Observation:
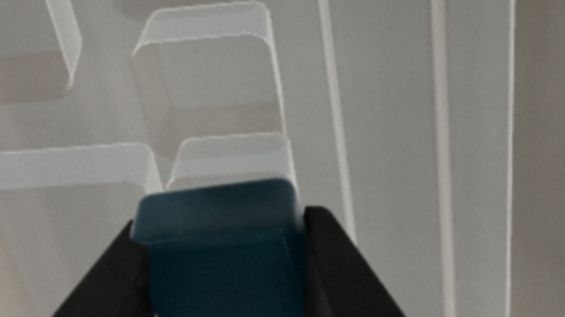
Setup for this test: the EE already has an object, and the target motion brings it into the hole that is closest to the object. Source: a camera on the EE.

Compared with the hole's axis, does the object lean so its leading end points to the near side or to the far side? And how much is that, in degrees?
0°
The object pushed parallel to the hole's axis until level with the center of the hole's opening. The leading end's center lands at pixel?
(245, 103)
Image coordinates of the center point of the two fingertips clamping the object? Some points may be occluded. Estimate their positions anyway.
(228, 245)
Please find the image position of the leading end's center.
(231, 235)
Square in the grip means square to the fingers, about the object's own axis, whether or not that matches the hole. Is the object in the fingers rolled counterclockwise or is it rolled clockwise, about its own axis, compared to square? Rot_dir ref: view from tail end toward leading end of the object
Counterclockwise
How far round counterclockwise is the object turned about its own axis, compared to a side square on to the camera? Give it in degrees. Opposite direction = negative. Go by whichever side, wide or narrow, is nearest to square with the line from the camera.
17
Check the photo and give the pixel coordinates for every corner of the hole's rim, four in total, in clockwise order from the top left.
(125, 46), (269, 33), (288, 151), (156, 160)
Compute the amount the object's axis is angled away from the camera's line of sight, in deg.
46°
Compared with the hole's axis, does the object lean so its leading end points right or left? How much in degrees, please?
Left, 1°
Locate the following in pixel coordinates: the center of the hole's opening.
(209, 100)
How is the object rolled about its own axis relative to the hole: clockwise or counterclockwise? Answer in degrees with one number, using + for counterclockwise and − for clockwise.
4
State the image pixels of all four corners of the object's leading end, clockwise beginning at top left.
(136, 188), (292, 168), (320, 280), (177, 295)
